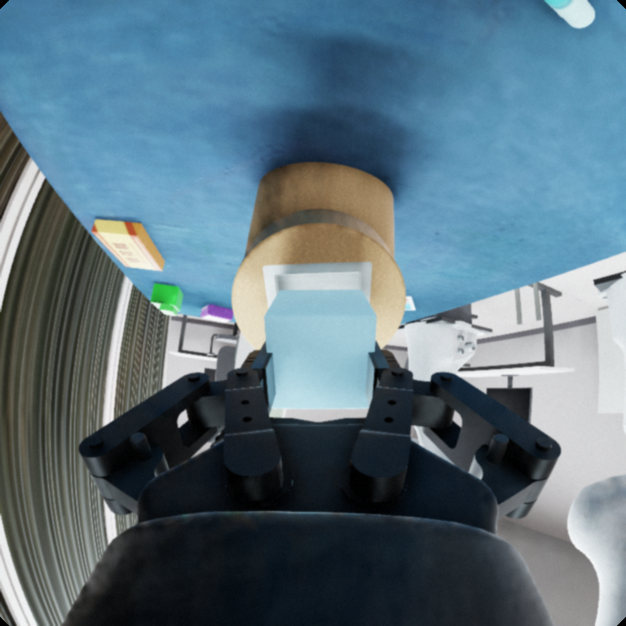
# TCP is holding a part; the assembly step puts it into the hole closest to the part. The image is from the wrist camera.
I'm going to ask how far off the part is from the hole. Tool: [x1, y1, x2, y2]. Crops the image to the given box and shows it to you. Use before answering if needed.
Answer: [190, 240, 430, 480]
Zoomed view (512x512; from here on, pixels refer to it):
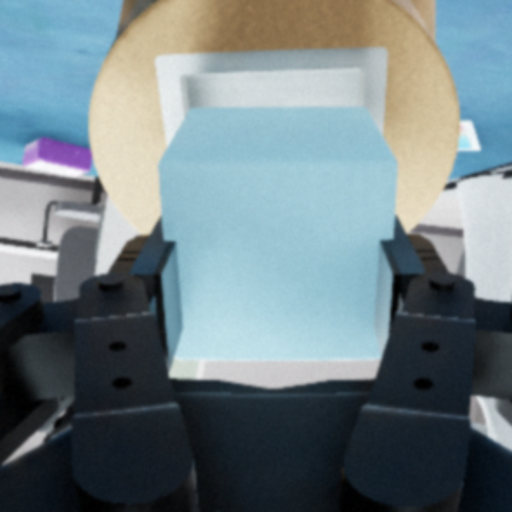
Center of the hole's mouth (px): (274, 149)
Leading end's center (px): (278, 190)
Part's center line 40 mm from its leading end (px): (278, 250)
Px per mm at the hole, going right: 3.4
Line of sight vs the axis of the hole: 33.3 deg
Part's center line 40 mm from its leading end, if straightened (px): (281, 289)
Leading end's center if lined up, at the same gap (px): (275, 164)
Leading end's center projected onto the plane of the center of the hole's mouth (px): (278, 173)
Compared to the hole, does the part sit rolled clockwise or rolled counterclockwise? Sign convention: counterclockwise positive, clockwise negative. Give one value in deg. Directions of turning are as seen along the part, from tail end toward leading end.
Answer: -1.5
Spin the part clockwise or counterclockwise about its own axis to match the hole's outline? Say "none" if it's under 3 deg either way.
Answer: none
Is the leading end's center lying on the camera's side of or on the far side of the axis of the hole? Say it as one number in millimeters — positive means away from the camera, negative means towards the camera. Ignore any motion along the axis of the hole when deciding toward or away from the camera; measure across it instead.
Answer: 8.9
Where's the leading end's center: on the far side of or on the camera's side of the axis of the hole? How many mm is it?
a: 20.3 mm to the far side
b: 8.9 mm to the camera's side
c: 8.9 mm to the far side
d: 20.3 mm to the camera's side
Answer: c
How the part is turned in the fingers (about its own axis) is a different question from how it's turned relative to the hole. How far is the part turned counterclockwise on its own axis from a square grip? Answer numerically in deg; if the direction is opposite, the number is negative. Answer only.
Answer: -0.2
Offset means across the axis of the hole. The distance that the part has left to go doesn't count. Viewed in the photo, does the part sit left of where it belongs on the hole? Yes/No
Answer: No
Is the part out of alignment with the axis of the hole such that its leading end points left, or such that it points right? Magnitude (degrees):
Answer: Right, 0.7 deg
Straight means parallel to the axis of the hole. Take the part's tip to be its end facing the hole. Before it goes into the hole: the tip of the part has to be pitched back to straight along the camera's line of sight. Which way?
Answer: Toward the lens
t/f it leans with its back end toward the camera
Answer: true
